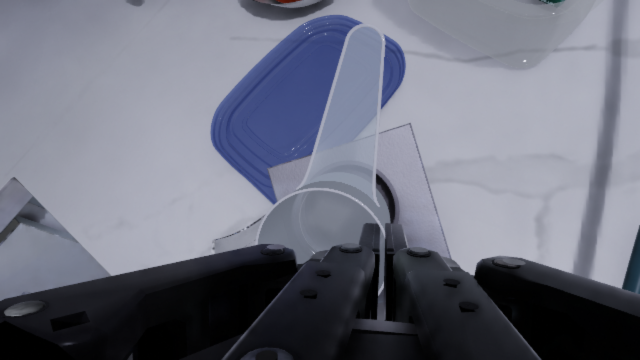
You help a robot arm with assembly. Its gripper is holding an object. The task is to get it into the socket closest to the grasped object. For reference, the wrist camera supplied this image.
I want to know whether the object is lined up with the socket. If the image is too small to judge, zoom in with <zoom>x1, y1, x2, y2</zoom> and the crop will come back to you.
<zoom>260, 90, 450, 280</zoom>
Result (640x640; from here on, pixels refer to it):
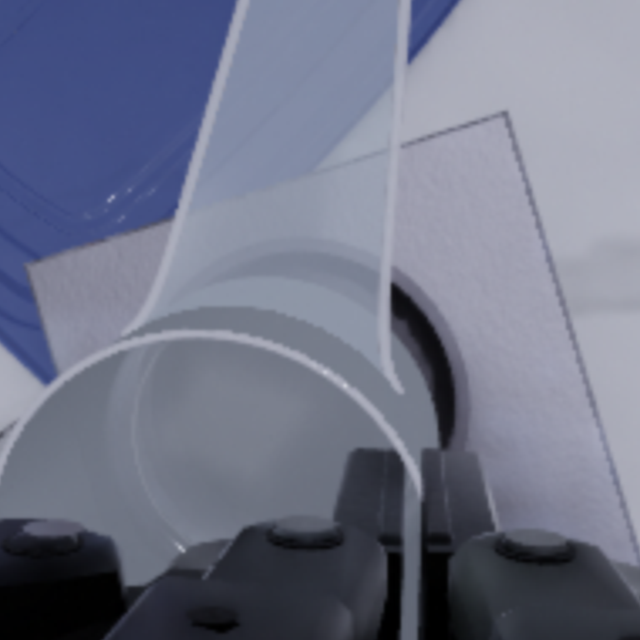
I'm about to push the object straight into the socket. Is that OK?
No. Tilt the object's back end 5.7° up in the image, pivoting on its leading end. Move the object 1.1 mm right and 1.6 mm up in the image. Then guide it straight in.
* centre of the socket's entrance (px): (299, 404)
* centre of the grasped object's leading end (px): (270, 438)
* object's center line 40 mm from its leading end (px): (217, 534)
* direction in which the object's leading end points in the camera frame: [0.19, -0.16, 0.97]
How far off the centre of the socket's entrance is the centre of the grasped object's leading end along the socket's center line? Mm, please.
Unclear from nearly end-on: roughly 8 to 29 mm. A side view would settle it.
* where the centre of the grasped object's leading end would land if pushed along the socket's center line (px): (292, 414)
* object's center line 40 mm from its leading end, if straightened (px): (215, 498)
